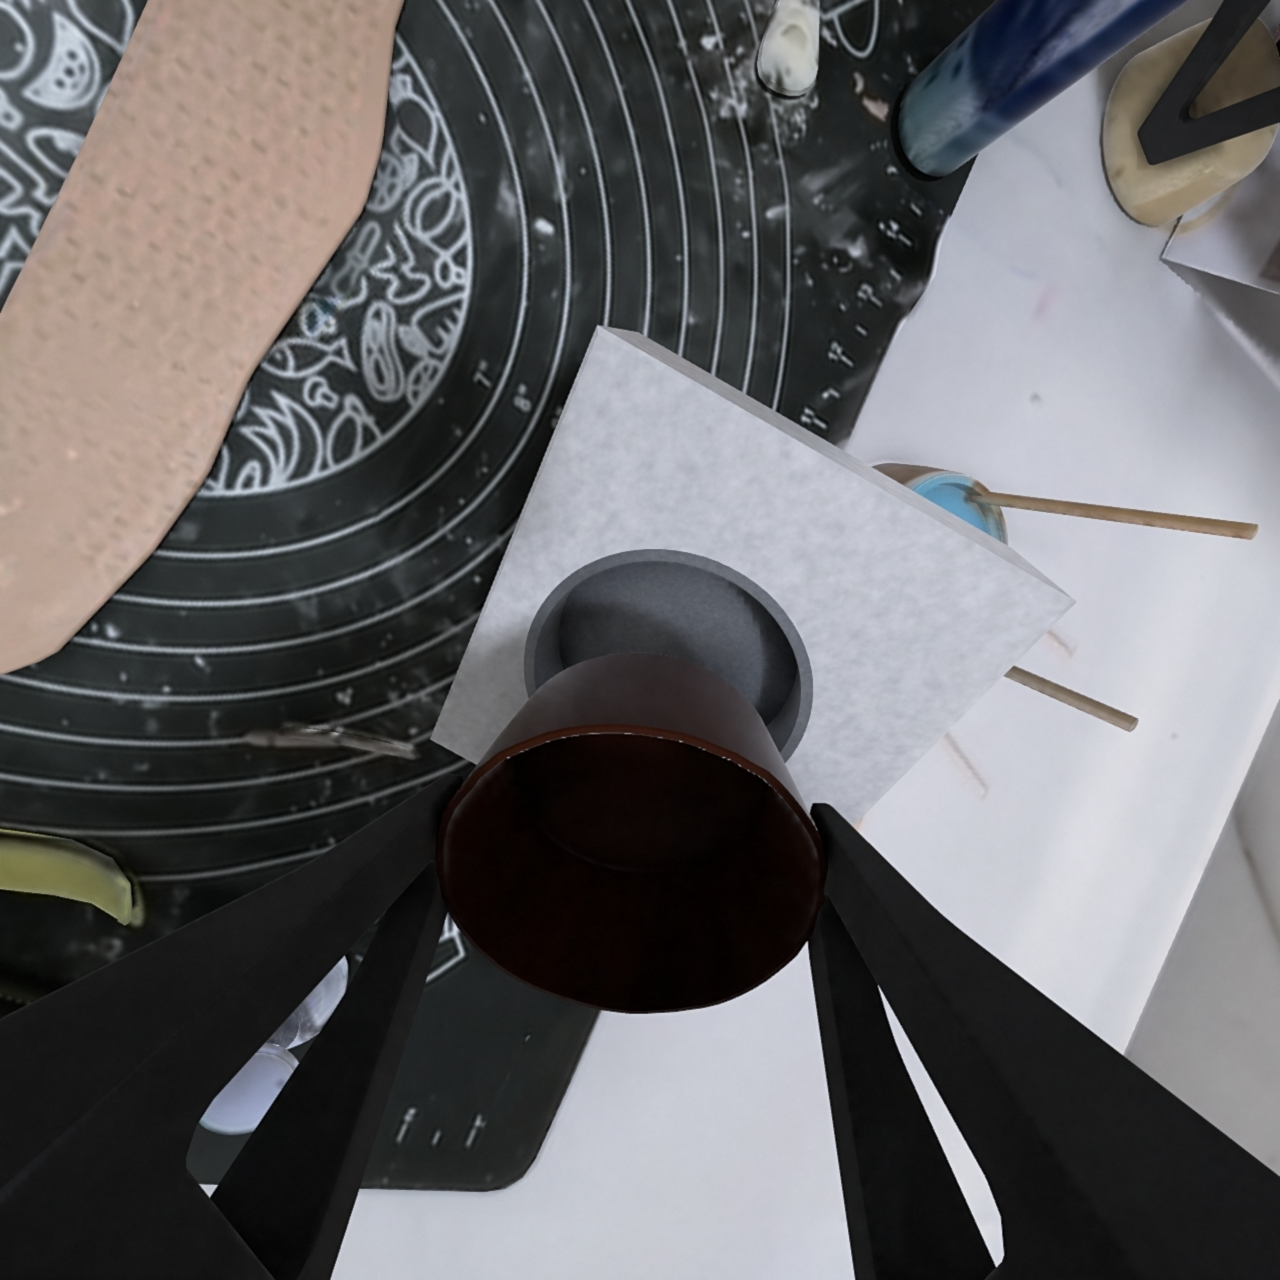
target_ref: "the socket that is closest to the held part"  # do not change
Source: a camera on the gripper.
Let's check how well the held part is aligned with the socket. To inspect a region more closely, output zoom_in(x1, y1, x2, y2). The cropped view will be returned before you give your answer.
zoom_in(350, 590, 920, 1160)
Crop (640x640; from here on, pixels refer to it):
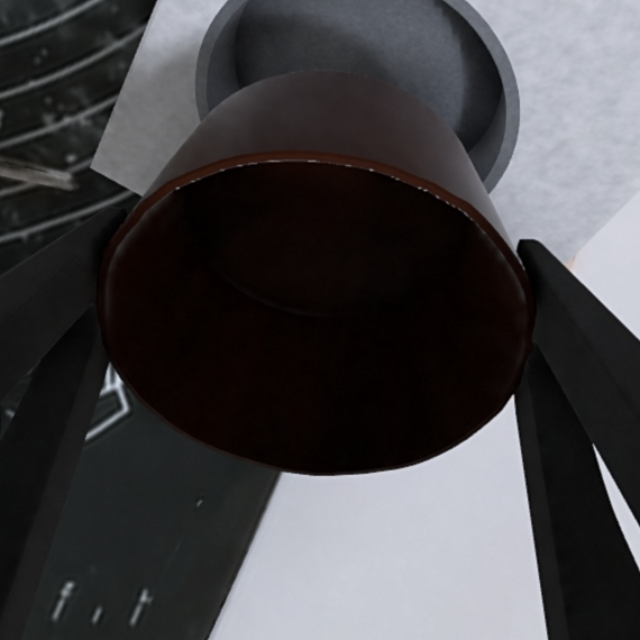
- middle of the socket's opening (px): (349, 112)
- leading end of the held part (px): (326, 199)
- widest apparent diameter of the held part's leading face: 297 px
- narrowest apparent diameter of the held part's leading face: 240 px
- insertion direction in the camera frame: [0.21, -0.42, 0.88]
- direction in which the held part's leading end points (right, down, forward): [0.07, -0.43, 0.90]
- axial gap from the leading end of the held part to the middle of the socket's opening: 16.2 mm
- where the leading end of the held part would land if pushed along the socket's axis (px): (342, 152)
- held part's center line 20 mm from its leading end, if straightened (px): (300, 275)

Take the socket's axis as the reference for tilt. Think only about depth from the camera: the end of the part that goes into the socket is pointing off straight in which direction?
Away from the camera

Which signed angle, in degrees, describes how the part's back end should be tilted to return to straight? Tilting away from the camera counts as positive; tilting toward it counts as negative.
+2°

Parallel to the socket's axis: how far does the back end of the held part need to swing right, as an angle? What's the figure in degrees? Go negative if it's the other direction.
-8

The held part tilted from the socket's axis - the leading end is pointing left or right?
left

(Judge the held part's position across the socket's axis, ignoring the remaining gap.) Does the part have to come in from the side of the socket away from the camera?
Yes

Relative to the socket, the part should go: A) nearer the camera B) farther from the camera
A
